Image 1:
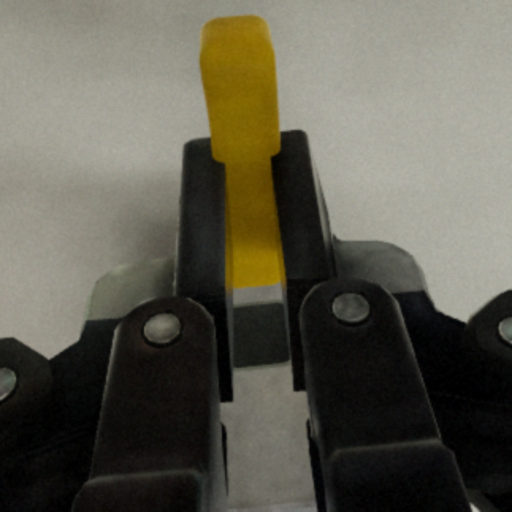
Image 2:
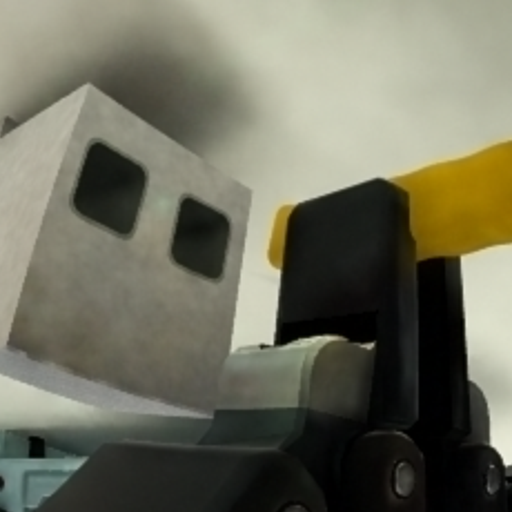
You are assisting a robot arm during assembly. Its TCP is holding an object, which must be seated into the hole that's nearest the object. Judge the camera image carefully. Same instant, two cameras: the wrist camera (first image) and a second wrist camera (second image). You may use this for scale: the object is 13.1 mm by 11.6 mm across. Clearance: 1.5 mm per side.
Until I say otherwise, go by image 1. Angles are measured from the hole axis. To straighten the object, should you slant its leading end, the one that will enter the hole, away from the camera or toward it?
toward
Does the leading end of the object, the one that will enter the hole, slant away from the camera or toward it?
away
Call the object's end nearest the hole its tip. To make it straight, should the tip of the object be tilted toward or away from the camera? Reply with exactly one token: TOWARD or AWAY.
TOWARD
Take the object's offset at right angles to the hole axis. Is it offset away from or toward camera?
Toward
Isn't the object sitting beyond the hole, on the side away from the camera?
No
